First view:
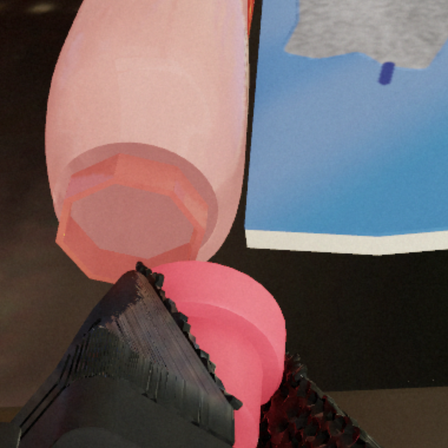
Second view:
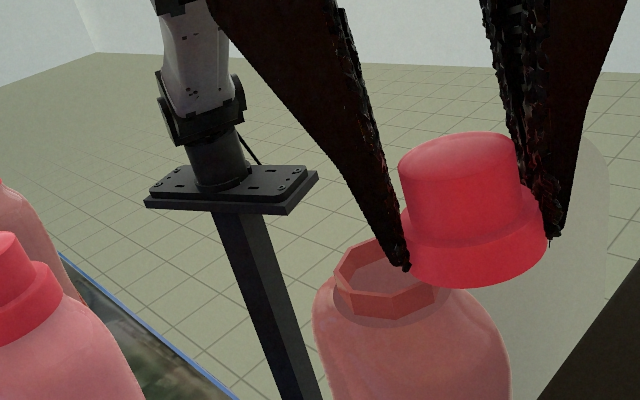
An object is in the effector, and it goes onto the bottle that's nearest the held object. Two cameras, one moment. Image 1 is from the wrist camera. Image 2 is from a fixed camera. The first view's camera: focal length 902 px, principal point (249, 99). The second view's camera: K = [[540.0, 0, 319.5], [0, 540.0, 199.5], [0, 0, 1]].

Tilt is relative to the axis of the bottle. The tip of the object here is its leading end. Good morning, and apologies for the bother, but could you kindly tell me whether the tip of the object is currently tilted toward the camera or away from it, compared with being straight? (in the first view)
Away

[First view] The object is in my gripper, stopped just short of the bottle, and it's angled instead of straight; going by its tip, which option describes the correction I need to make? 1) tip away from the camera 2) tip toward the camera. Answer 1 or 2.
2

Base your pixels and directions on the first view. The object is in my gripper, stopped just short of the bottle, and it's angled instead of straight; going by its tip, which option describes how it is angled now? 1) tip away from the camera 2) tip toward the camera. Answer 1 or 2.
1

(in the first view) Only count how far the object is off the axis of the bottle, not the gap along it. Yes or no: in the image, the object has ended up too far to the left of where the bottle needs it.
No

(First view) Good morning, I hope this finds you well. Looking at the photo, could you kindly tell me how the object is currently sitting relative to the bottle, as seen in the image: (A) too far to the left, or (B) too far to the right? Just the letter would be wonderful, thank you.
B

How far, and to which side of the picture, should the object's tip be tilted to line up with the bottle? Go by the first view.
2° to the left

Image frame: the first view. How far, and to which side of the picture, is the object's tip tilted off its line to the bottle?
2° to the right

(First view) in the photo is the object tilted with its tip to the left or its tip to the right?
right

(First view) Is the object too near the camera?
No

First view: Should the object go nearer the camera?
Yes
